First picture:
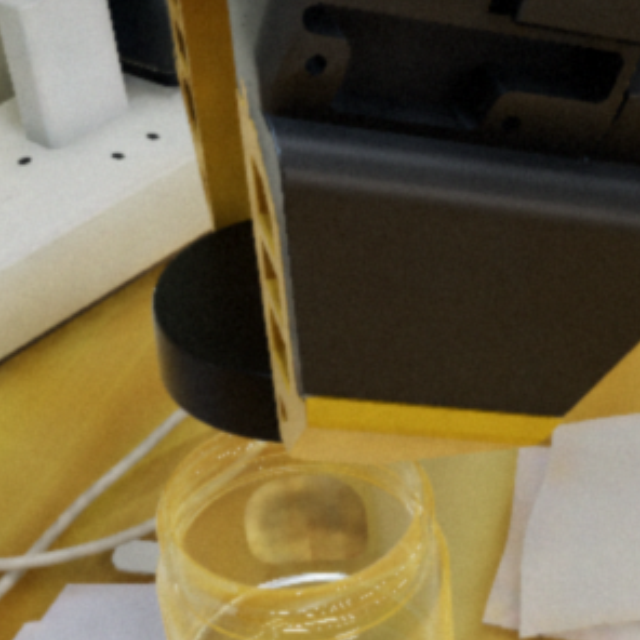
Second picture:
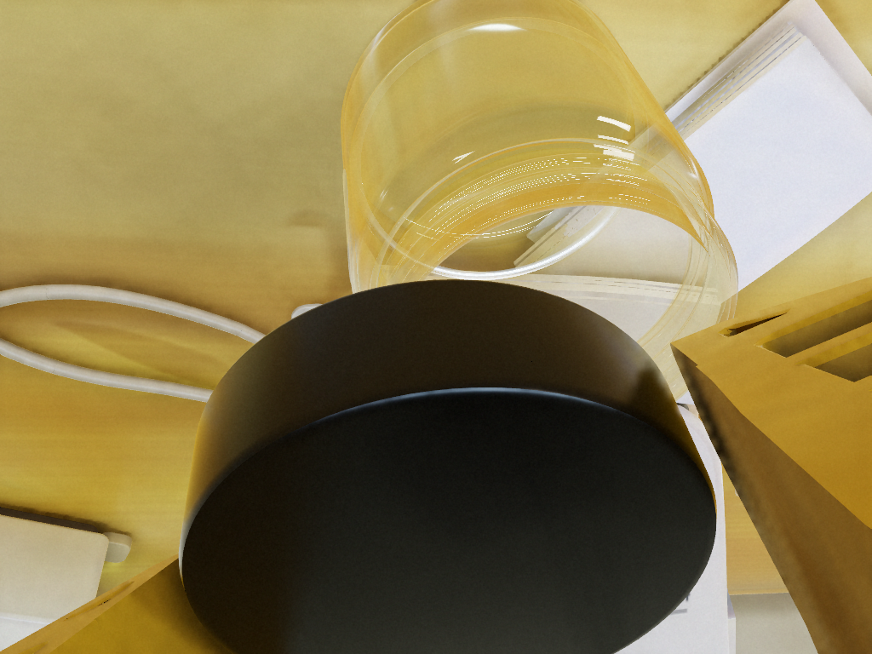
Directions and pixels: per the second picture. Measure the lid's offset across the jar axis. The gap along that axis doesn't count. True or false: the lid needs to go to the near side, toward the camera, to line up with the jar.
False
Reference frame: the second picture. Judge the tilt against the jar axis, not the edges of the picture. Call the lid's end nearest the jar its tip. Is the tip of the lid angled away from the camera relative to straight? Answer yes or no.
yes
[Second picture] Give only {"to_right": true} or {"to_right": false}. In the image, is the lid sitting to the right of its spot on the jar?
{"to_right": false}
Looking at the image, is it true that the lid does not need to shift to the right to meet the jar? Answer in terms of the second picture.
No
